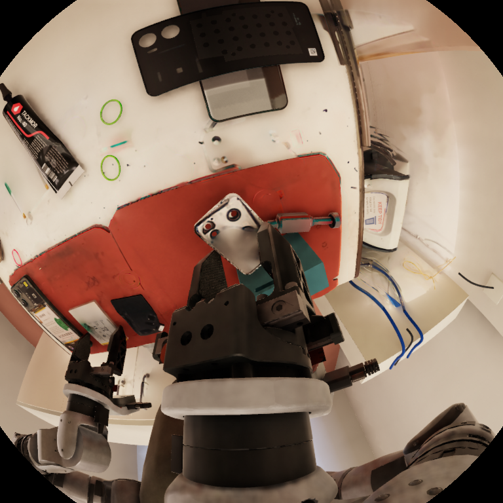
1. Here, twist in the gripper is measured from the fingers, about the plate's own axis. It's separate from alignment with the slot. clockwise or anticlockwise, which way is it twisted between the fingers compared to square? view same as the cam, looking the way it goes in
anticlockwise
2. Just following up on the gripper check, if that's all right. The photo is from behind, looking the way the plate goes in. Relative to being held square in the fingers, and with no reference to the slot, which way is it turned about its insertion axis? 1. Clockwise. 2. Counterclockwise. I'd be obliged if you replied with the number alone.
2
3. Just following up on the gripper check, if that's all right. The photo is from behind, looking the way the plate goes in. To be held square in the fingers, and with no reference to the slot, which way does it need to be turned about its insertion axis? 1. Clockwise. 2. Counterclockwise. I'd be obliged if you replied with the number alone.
1
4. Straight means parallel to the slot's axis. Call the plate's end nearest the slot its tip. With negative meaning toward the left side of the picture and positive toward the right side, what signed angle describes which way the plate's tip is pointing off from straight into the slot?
+14.1°
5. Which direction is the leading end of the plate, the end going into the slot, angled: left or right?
right
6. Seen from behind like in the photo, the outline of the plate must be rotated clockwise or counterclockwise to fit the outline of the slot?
clockwise
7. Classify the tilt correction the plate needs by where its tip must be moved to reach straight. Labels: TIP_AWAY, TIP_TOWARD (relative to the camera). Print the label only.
TIP_TOWARD
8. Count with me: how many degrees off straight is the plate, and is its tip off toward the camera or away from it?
3.0 degrees, away from the camera.
